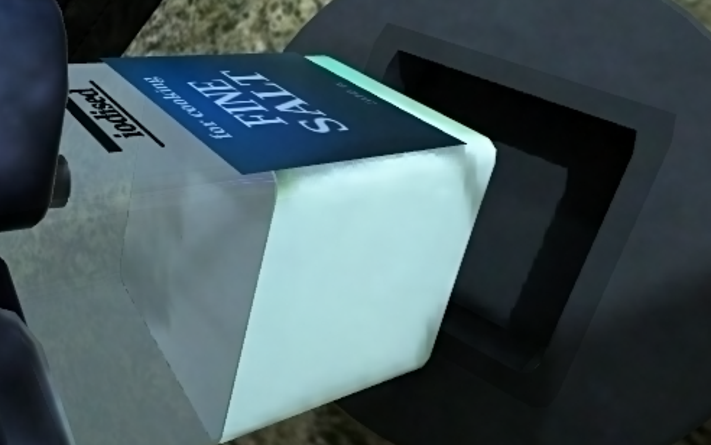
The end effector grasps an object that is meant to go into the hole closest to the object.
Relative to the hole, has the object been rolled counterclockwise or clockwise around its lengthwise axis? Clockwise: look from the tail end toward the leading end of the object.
Clockwise
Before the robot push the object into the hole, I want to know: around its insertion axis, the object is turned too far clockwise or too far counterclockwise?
Too far clockwise
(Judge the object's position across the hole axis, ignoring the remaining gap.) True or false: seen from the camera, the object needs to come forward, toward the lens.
True
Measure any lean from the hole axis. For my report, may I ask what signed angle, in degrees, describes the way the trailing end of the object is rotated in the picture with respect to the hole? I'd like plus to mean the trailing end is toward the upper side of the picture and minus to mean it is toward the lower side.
-2°
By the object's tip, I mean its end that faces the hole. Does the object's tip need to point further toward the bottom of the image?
Yes
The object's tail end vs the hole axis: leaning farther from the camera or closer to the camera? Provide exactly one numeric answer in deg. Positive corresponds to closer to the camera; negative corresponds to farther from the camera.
-24
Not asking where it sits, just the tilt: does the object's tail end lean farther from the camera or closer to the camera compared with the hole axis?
Farther
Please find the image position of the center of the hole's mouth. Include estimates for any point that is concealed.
(458, 203)
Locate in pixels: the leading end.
(373, 201)
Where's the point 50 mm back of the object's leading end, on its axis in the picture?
(244, 225)
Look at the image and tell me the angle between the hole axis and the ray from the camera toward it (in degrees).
15°
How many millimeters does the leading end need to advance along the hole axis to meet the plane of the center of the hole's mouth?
21.6 mm
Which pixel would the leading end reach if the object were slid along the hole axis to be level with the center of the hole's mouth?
(396, 198)
